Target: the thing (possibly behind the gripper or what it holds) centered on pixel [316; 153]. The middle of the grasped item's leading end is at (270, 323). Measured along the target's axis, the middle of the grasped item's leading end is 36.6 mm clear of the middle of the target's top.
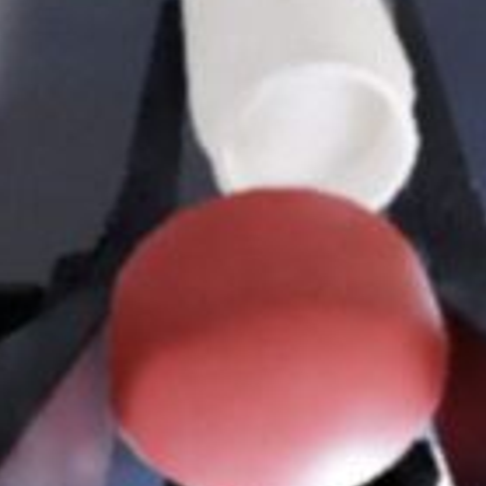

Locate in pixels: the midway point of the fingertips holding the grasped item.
(254, 325)
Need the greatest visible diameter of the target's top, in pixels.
208 px
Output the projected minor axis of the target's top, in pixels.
166 px
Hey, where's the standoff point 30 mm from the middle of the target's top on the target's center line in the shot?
(346, 281)
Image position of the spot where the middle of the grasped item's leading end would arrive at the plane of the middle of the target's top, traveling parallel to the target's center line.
(248, 159)
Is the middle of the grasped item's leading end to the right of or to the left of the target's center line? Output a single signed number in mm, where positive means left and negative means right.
+11.0
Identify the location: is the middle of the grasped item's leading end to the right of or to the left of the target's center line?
left
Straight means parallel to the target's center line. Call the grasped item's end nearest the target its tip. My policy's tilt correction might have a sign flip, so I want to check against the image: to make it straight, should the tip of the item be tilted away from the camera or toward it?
The tip should be tilted toward the camera.
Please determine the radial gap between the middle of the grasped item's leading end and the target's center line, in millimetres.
11.1 mm
